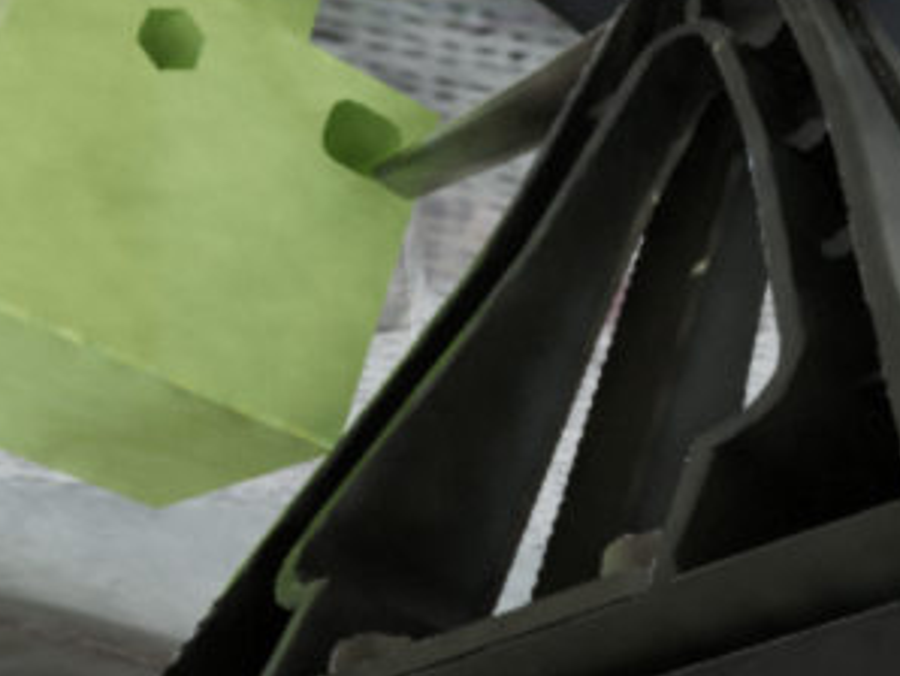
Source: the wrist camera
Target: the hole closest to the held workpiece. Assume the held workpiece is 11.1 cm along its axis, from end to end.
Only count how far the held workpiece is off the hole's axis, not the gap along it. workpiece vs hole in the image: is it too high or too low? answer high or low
low
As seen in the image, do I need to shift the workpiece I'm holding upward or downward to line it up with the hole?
upward
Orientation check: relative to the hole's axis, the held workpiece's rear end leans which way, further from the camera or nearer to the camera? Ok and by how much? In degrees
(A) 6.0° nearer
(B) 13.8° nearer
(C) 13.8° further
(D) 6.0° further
C
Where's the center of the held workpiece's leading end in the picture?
(393, 184)
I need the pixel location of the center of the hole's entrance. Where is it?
(362, 140)
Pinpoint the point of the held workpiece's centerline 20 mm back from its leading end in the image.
(542, 106)
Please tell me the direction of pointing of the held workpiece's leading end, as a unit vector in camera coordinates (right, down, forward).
[-0.78, 0.40, 0.47]
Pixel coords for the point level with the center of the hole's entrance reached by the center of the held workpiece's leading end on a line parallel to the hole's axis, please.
(374, 193)
